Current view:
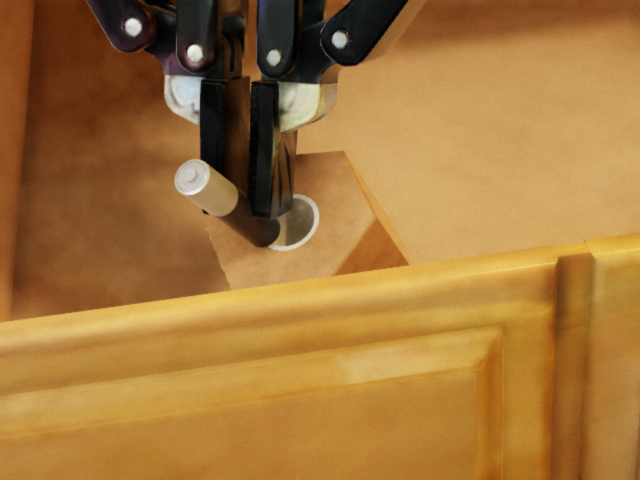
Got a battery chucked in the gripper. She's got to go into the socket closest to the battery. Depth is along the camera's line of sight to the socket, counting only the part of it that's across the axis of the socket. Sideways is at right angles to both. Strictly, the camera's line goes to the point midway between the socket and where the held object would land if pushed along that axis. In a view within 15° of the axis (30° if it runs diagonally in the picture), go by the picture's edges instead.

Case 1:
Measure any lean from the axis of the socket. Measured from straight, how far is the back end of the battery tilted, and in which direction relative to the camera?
6°, toward the camera
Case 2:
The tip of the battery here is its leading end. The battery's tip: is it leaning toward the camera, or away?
away
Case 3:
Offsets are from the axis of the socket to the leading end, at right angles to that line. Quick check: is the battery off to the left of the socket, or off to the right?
It's off to the left.
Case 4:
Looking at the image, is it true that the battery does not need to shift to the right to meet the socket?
No
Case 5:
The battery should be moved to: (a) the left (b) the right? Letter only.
b
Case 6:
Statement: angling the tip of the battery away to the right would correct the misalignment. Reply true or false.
false
